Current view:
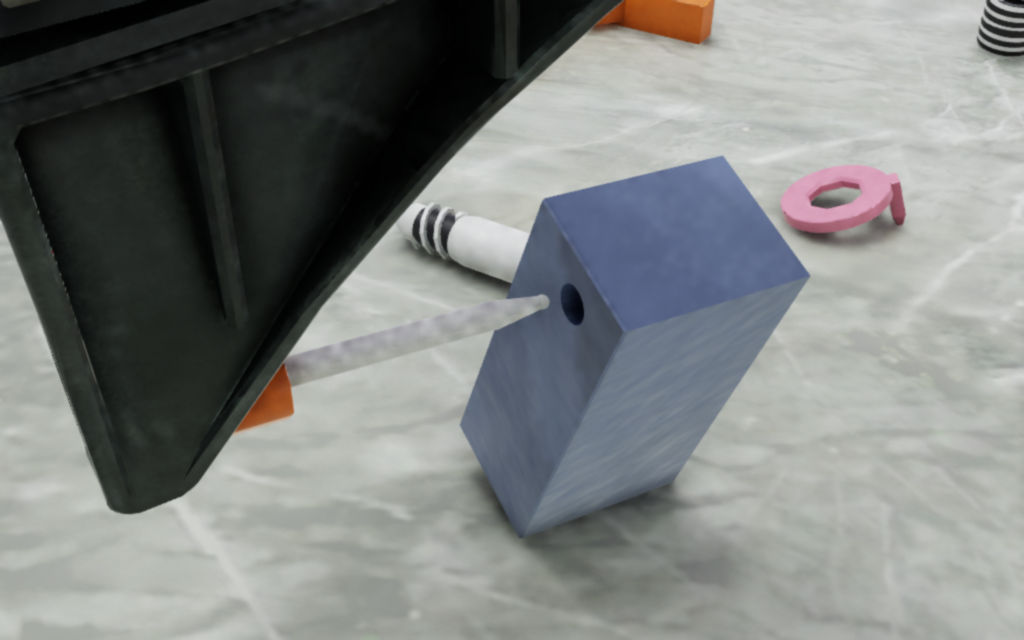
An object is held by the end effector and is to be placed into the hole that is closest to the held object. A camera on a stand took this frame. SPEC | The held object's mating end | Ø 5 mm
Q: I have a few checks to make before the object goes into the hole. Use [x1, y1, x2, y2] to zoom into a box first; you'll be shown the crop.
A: [370, 180, 620, 430]
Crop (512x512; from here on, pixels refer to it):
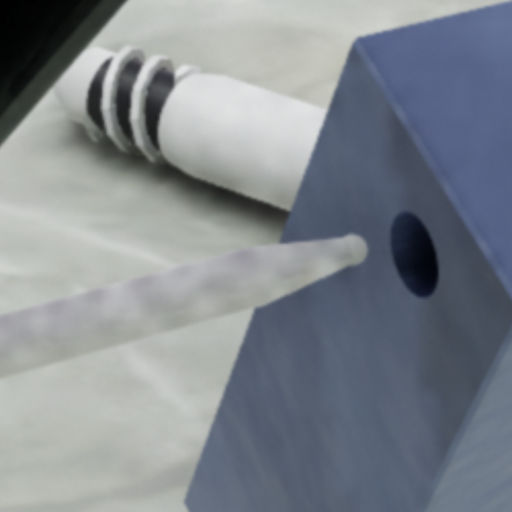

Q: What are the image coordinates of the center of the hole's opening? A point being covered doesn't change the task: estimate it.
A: (414, 254)

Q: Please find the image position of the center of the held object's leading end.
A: (365, 246)

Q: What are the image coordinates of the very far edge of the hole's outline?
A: (393, 260)

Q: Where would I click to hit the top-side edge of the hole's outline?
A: (401, 211)

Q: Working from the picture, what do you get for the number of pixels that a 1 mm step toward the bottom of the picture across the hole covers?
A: 11.7

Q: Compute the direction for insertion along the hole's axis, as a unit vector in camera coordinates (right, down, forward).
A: [0.87, -0.25, 0.43]

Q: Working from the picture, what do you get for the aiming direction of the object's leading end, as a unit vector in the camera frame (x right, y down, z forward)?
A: [0.90, -0.25, 0.35]

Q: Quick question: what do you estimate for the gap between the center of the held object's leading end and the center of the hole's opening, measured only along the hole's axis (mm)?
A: 4.1

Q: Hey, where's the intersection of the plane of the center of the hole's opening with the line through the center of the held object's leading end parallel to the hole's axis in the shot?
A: (407, 234)

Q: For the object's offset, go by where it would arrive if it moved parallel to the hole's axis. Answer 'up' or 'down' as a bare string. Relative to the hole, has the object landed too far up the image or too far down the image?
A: up

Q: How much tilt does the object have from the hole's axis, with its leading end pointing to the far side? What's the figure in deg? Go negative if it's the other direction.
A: -5

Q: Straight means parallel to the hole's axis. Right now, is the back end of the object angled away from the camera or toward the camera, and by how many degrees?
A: Away from the camera, 5 degrees

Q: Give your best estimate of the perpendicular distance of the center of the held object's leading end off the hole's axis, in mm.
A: 1.8
